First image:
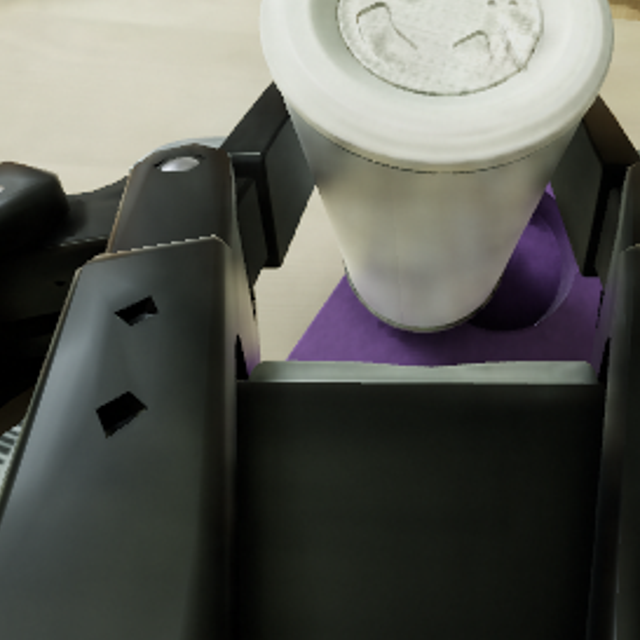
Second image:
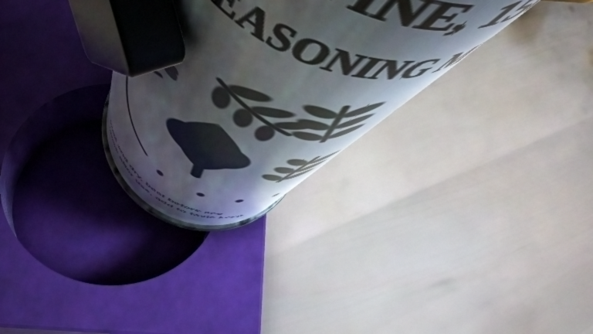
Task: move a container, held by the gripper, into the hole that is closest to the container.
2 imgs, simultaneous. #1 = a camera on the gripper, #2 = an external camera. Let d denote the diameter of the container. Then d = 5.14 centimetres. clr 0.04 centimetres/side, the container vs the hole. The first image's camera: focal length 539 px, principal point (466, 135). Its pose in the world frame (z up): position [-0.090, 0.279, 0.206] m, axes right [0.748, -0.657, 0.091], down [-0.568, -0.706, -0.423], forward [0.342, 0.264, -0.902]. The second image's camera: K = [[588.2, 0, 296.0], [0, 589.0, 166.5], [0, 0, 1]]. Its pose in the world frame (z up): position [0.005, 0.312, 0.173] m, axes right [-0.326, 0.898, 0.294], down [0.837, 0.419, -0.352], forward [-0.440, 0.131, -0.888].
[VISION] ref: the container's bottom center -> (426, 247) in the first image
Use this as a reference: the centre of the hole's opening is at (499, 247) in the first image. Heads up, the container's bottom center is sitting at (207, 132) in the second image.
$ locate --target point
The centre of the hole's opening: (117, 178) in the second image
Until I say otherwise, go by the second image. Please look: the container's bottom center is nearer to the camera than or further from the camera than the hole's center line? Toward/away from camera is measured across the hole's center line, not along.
further
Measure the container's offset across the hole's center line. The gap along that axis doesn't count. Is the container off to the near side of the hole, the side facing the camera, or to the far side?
far
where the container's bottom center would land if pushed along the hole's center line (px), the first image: (425, 251)
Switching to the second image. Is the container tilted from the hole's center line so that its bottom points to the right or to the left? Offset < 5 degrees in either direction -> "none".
none
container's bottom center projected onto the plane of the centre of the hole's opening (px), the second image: (204, 139)
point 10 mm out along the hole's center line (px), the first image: (504, 239)
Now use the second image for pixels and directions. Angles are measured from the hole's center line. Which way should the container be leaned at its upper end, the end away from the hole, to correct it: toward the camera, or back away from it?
Back away from it
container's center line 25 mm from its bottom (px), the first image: (427, 219)
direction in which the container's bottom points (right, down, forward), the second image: [-0.34, 0.28, 0.90]
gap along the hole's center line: 4.6 mm
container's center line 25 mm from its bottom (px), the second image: (229, 94)
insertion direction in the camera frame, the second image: [-0.29, 0.35, 0.89]
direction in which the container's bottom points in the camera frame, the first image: [-0.09, 0.50, 0.86]
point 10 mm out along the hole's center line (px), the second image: (118, 163)
